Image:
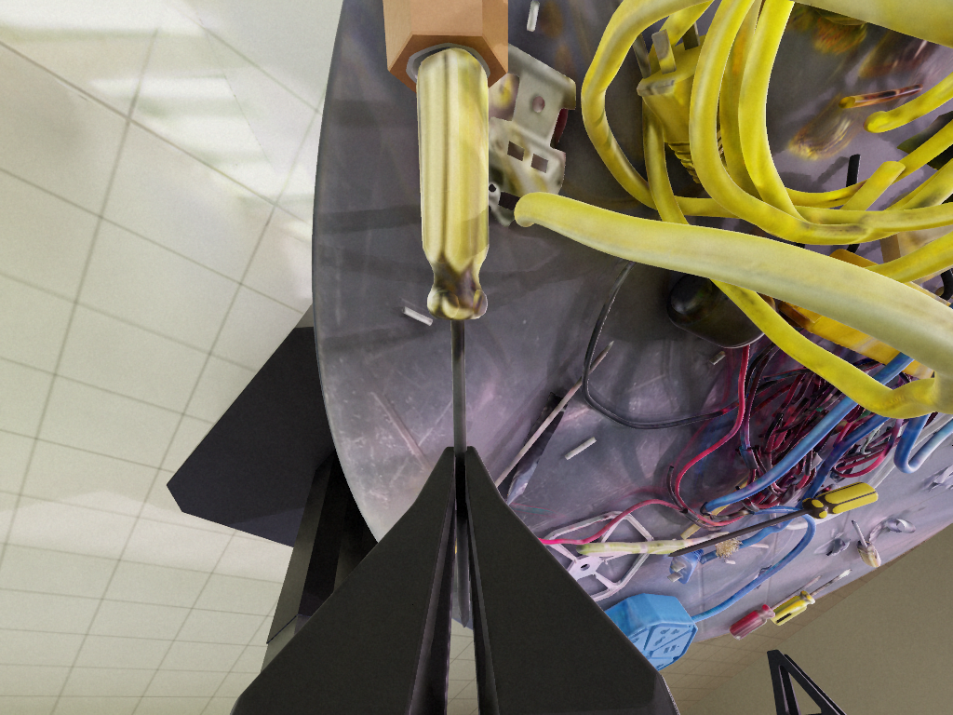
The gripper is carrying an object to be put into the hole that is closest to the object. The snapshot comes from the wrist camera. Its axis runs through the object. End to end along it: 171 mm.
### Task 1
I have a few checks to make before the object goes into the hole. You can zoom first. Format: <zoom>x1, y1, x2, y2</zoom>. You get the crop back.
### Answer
<zoom>140, 0, 590, 450</zoom>
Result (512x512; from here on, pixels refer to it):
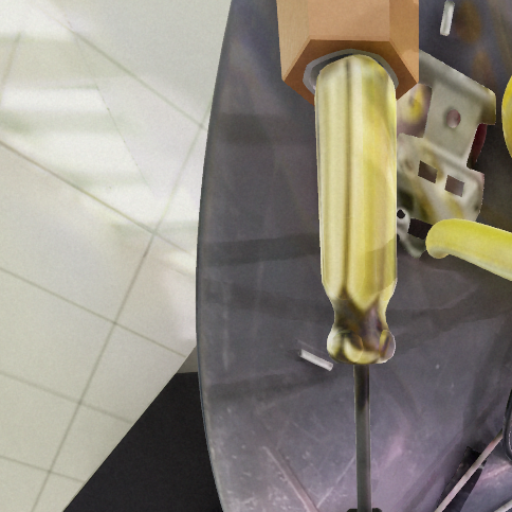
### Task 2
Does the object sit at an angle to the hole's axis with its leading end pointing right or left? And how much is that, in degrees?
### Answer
Right, 1°
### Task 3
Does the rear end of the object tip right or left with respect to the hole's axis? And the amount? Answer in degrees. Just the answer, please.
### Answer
Left, 1°
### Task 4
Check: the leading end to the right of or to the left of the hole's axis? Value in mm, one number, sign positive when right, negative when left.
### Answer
+1
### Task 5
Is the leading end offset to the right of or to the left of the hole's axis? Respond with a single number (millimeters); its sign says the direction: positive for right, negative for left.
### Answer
+1
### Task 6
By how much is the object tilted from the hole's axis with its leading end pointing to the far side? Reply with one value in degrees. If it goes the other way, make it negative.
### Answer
+2
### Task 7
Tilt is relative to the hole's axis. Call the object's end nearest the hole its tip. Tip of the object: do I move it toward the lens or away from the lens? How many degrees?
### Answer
Toward the lens, 2°
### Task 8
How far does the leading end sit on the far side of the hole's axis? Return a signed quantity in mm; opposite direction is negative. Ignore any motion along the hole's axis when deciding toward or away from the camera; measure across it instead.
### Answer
-5
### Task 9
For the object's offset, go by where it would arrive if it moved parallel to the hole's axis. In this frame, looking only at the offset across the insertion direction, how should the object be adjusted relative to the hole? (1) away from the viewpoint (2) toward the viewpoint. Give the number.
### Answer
1
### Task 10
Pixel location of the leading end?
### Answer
[354, 70]
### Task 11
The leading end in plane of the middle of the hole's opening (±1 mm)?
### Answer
Yes
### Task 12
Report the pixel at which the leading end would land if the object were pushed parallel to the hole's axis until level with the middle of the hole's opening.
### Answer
[354, 68]
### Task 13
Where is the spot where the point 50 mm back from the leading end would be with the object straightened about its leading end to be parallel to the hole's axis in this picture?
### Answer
[362, 302]
